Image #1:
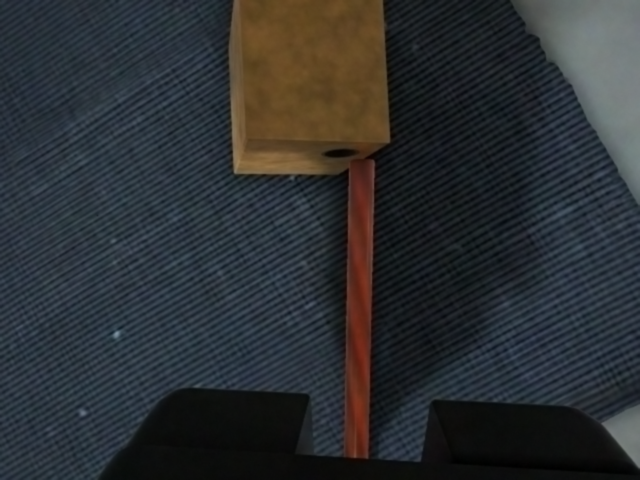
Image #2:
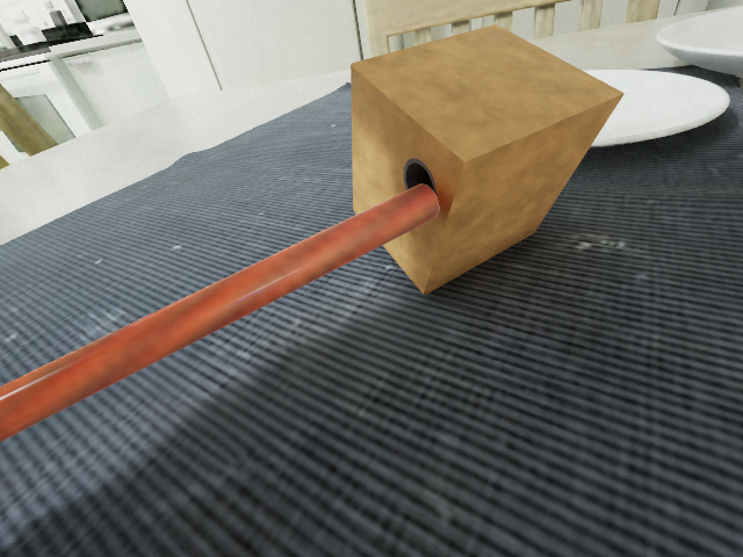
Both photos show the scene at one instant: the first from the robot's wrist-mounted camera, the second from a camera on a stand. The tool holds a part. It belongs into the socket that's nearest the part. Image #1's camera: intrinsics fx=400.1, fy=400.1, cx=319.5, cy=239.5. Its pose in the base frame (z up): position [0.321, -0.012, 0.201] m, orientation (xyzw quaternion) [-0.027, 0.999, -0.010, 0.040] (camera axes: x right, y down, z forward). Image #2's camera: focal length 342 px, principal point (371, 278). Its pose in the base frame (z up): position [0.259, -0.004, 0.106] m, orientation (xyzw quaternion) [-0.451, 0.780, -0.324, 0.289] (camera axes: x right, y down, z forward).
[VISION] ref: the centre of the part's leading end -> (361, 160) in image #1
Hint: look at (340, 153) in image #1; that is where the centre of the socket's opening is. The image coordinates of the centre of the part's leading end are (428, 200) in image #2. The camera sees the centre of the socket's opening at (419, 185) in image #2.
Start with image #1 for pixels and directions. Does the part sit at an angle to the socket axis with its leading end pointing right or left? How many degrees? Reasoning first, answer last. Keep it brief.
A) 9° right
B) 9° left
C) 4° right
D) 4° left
Leading end at (361, 160)
50 mm back along its center line: (358, 310)
If it were straight, that would be at (369, 312)
The difference has a component of 10.4 px left
At about 3.03 px/mm, that's 10.4 / 3.03 = 3.4 mm
Its back end leans asin(3.4 / 50) = 4° that way, so its leading end points right
=> C
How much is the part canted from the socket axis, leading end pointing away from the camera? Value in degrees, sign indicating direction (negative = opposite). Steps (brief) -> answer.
If it were straight, the part would be seen about 78° from end-on
It's seen about 82° from end-on
Its back end leans 82 - 78 = 4° farther from the camera, so its leading end points closer to the camera
=> -4
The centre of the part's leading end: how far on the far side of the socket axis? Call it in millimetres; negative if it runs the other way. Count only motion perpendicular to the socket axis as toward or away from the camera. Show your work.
Image #1: leading end at (361, 160), socket at (340, 153)
Image #2: leading end at (428, 200), socket at (419, 185)
Let g be the gap along the axis, d the offset away from image #1's camera, and s the offset to the right in image #1
s ≈ 6.9 mm
In image #1 it looks 2.7 mm out along the axis: 0.97 g + 0.23 d - 0.01 s = 2.7
In image #2 it looks 3.9 mm across the axis (down is positive): 0.87 d + 0.48 s = 3.9
Solving: g = 2.7 mm, d = 0.7 mm
=> 0.7
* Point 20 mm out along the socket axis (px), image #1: (343, 213)
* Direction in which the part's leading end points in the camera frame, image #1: [0.01, -1.00, -0.06]
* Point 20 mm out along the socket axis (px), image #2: (346, 216)
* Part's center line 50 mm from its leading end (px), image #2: (213, 308)
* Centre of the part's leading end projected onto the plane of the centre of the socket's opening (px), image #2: (438, 196)
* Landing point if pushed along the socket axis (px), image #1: (361, 152)
